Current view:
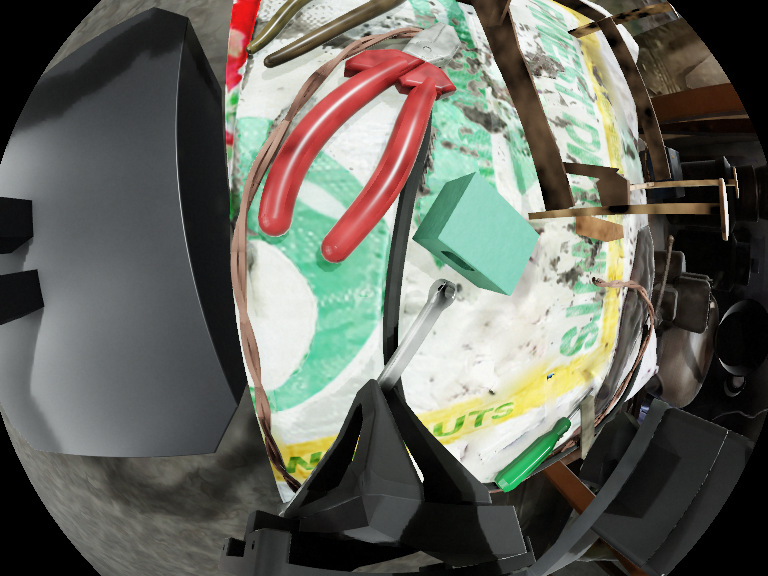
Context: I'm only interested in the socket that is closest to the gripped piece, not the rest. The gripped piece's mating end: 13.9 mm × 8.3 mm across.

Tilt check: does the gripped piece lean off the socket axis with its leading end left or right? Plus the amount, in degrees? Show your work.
Leading end at (450, 281)
50 mm back along its center line: (397, 364)
If it were straight, that would be at (399, 365)
The difference has a component of 1.9 px left
At about 1.94 px/mm, that's 1.9 / 1.94 = 1.0 mm
Its rear end leans asin(1.0 / 50) = 1° that way, so its leading end points right
So: Right, 1°

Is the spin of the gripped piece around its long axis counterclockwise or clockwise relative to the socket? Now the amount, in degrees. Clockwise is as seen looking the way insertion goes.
Clockwise, 13°

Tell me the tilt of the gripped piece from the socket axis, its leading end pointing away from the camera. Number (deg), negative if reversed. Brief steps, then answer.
If it were straight, the gripped piece would be seen about 81° from end-on
It's seen about 83° from end-on
Its rear end leans 83 - 81 = 2° away from the camera, so its leading end points towards the camera
So: -2

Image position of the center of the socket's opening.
(457, 261)

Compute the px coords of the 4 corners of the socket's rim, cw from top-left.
(438, 250), (451, 251), (476, 271), (463, 269)

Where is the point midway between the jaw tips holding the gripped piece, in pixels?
(376, 390)

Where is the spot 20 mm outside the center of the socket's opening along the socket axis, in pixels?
(439, 292)

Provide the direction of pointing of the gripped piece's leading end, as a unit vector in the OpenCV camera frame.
[0.53, -0.85, -0.02]

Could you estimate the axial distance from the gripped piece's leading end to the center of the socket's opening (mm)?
12.9 mm

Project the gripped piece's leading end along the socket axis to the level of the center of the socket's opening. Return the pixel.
(462, 259)

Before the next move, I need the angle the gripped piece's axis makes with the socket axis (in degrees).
2°
